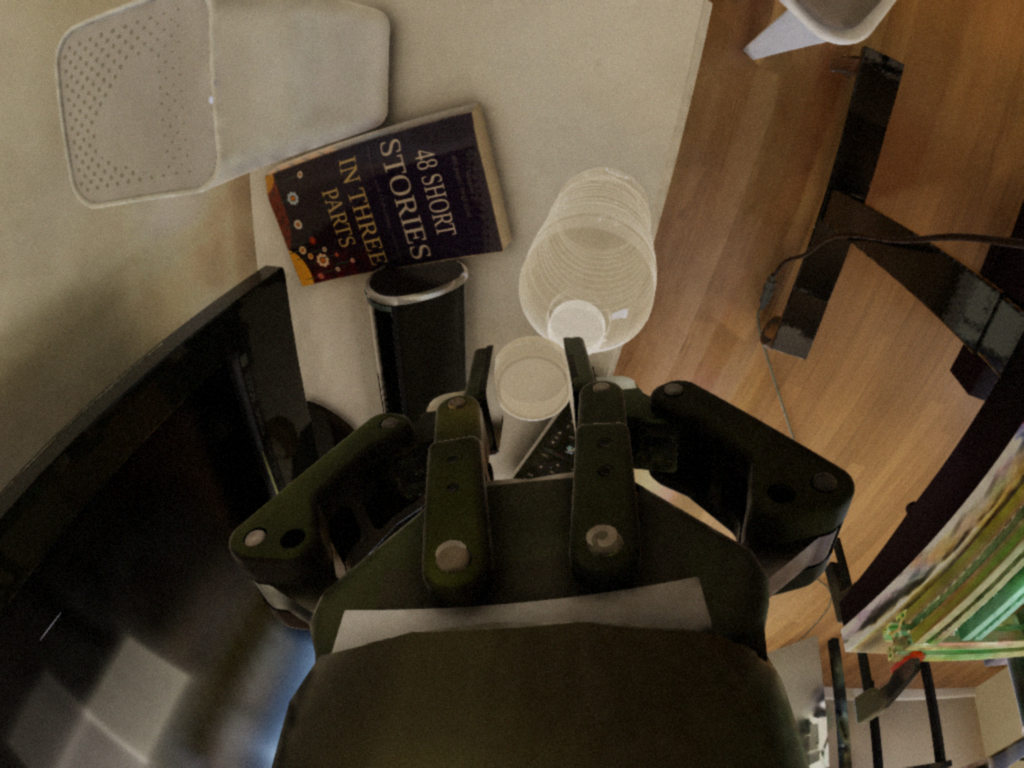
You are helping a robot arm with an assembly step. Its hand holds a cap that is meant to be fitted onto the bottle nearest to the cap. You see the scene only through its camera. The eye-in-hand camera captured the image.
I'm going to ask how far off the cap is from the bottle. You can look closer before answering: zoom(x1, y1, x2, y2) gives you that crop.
zoom(480, 240, 680, 440)
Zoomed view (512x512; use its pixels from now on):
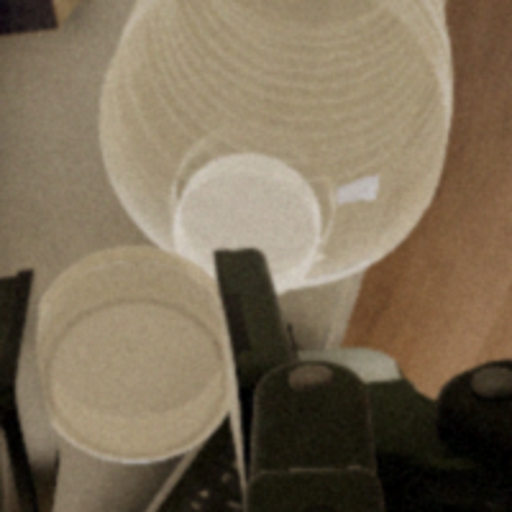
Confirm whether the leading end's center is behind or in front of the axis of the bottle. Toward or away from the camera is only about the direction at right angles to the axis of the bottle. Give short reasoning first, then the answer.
Leading end at (135, 339), bottle at (244, 237)
Gap along the axis ≈ 23.0 mm
Pushed straight on, it lands at (164, 255)
Its miss has a component of 40.7 px away from the viewer
Scale that way ≈ 5.74 px/mm
Offset = 40.7 / 5.74 = 7.1 mm
Answer: behind
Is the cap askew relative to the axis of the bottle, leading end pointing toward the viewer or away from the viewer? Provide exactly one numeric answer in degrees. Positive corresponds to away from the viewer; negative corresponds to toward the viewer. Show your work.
If it were straight, the cap would be seen about 36° from end-on
It's seen about 28° from end-on
Its back end leans 36 - 28 = 8° toward the viewer, so its leading end points away from the viewer
Answer: 8
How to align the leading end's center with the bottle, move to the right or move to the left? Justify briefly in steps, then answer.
Leading end at (135, 339), bottle at (244, 237)
Gap along the axis ≈ 23.0 mm
Pushed straight on, it lands at (164, 255)
Its miss has a component of 72.2 px to the left
Scale that way ≈ 6.67 px/mm
Offset = 72.2 / 6.67 = 10.8 mm
Answer: right
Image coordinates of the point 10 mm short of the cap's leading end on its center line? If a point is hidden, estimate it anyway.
(135, 375)
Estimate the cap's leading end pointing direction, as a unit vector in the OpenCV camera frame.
[0.03, -0.49, 0.87]
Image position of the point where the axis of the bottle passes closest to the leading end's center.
(224, 320)
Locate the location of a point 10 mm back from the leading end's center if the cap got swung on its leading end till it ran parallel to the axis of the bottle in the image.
(120, 381)
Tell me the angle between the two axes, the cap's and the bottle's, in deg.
13°
